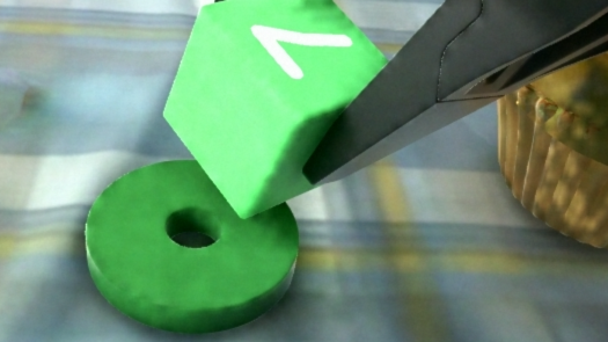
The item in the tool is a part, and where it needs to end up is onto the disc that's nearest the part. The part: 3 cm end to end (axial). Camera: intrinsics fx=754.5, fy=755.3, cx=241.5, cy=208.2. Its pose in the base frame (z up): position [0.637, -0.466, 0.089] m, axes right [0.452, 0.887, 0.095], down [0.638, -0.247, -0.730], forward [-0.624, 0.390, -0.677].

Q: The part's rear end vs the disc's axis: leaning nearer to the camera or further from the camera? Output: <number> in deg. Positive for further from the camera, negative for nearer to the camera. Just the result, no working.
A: -9
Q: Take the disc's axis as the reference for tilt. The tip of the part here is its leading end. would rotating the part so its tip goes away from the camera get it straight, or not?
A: no
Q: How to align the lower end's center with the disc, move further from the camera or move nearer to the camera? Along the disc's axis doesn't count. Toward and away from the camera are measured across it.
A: nearer
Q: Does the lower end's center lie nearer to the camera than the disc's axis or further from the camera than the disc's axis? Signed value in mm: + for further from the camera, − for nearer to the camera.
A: 17
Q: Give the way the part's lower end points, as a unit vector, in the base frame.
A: [-0.24, -0.13, -0.96]
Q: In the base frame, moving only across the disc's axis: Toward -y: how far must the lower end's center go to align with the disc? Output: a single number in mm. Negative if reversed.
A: 18
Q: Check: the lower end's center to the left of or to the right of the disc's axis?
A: right
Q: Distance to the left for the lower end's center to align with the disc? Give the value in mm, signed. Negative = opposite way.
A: 11
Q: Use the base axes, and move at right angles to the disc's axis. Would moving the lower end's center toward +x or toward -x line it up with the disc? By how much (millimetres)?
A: +x, 9 mm
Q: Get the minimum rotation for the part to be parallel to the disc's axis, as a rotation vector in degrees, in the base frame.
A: [8, -14, 0]
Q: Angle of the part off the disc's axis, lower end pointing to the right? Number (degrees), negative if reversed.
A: -14
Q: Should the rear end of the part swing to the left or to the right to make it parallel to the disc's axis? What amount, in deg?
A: left, 14°
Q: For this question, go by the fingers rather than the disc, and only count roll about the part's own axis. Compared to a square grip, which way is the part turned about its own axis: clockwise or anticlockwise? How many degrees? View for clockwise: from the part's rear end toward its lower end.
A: anticlockwise, 1°
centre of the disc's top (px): (194,225)
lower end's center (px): (254,146)
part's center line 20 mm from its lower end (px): (288,81)
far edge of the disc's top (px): (203,158)
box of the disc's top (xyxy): [85, 158, 298, 309]
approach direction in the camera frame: [-0.09, 0.73, 0.68]
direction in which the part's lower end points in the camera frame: [-0.32, 0.58, 0.75]
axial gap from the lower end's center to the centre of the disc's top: 9 mm
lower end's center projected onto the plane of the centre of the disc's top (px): (249,178)
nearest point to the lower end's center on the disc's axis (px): (196,193)
